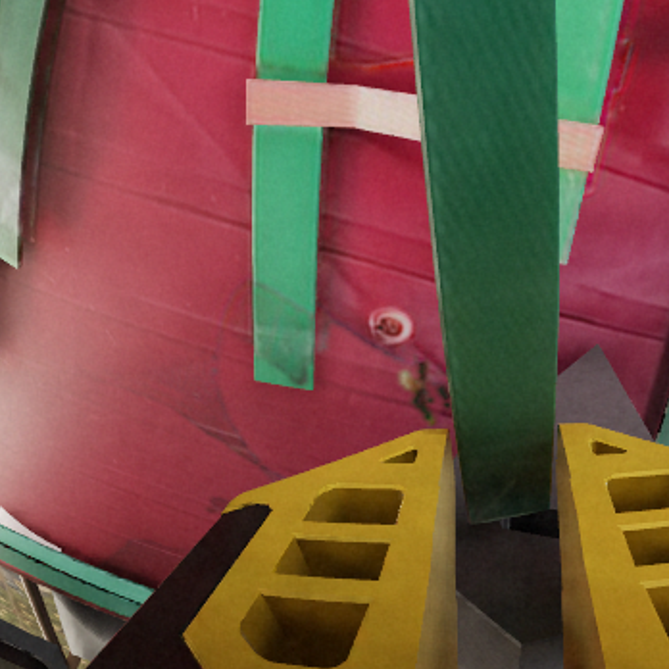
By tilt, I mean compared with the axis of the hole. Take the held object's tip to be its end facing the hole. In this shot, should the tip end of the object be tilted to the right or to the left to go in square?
It should be tilted to the left.
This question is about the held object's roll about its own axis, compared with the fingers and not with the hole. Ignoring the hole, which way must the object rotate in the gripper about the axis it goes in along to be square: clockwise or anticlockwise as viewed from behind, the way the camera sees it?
clockwise
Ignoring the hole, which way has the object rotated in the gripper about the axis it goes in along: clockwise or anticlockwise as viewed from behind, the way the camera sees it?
anticlockwise
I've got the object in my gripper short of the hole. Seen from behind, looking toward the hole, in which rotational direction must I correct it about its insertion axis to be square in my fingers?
Clockwise
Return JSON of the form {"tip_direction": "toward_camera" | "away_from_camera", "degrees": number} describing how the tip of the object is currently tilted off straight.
{"tip_direction": "away_from_camera", "degrees": 5}
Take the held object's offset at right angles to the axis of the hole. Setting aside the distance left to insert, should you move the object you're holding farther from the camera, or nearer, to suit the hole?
Farther
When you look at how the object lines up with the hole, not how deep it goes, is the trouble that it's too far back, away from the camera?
No
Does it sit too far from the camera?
No.
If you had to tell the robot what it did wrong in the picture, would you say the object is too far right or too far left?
I'd say it's too far left.
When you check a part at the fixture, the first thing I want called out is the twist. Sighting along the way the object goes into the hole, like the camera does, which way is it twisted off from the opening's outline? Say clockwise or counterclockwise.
counterclockwise
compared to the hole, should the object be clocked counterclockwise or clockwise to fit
clockwise
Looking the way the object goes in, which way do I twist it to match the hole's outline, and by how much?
Clockwise, 22°
